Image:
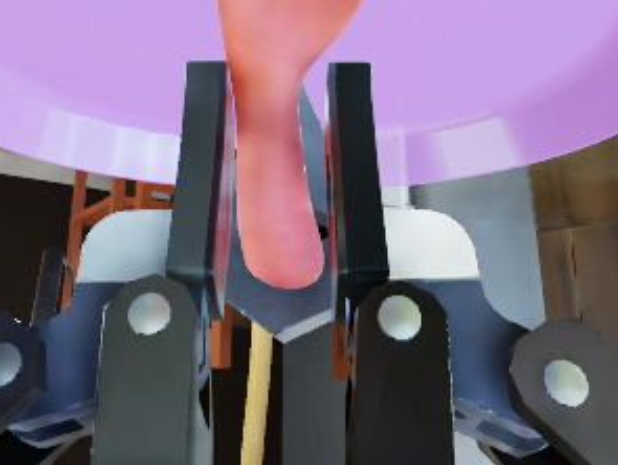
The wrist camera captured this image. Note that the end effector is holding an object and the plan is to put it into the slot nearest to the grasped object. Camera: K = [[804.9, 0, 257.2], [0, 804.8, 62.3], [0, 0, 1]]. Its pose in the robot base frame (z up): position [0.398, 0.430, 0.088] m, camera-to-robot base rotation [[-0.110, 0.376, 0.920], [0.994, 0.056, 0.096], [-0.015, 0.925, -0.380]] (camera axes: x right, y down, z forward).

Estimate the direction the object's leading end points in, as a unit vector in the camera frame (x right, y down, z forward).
[0.04, 0.60, 0.80]
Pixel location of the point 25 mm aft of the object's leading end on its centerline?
(283, 242)
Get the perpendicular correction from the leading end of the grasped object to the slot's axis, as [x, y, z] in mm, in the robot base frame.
[0.1, -0.6, -15.6]
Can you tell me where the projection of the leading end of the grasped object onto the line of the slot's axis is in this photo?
(282, 222)
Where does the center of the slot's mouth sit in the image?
(283, 223)
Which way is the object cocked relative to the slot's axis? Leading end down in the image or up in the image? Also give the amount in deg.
14.6° down
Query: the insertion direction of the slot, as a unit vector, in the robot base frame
[0.97, 0.23, 0.00]
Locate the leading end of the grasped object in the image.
(285, 284)
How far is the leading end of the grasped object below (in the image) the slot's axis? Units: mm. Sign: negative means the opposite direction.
+15.6
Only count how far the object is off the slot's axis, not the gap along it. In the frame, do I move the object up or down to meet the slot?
up
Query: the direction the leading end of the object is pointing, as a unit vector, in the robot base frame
[0.96, 0.15, 0.25]
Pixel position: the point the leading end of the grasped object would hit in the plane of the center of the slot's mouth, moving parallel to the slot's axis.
(285, 285)
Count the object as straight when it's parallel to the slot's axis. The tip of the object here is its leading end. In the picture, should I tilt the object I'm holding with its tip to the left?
No
